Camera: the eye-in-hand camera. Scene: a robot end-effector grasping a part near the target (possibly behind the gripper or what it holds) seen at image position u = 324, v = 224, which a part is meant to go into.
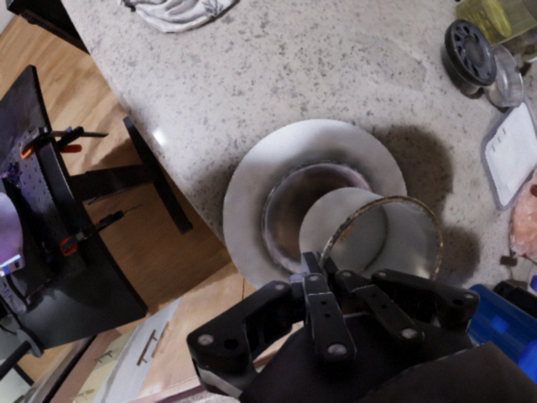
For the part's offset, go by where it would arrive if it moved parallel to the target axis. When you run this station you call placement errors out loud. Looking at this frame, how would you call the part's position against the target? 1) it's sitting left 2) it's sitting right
2

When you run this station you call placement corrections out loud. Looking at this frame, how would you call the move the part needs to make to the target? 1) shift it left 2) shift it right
1

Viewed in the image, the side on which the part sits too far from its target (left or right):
Right

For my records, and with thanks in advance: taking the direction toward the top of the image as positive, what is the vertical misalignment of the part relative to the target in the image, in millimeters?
-2.5 mm

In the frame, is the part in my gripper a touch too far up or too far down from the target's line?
down

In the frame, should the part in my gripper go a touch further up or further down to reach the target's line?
up
